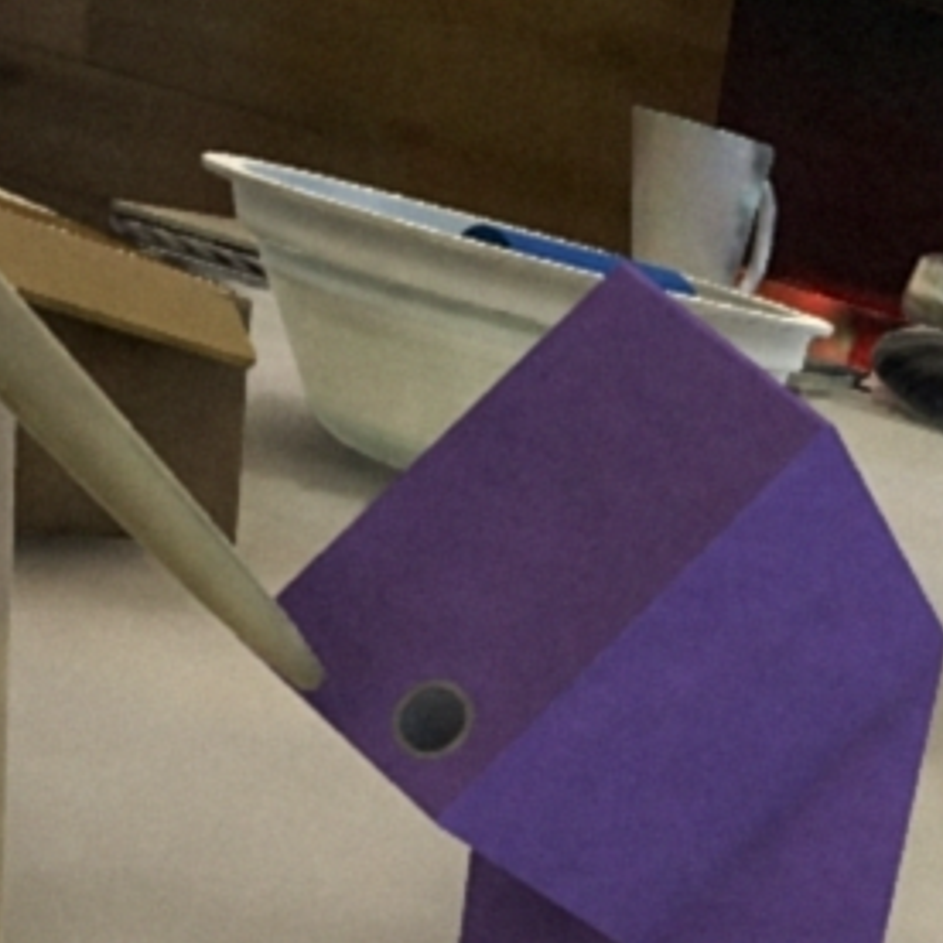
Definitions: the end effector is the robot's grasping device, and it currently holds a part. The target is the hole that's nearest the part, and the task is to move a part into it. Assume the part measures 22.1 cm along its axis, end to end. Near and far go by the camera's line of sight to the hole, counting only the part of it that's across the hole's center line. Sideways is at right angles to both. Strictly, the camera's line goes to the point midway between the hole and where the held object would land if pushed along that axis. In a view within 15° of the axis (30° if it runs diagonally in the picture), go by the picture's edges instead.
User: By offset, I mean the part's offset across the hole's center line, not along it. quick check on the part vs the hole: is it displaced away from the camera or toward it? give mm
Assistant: away from the camera, 9 mm
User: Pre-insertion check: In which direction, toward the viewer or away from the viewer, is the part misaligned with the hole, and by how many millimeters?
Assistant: Away from the viewer, 9 mm
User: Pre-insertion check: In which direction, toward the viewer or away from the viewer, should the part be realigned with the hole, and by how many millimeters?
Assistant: Toward the viewer, 9 mm
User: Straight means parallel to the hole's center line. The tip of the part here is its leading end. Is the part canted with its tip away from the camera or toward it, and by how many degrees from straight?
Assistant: Tip away from the camera, 9°
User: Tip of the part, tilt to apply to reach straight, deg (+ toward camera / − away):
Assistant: 9°
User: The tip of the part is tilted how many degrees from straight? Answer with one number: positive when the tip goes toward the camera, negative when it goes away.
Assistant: -9°
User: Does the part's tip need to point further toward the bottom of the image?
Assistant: No
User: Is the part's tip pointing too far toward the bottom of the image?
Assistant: Yes
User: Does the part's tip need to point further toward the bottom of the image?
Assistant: No
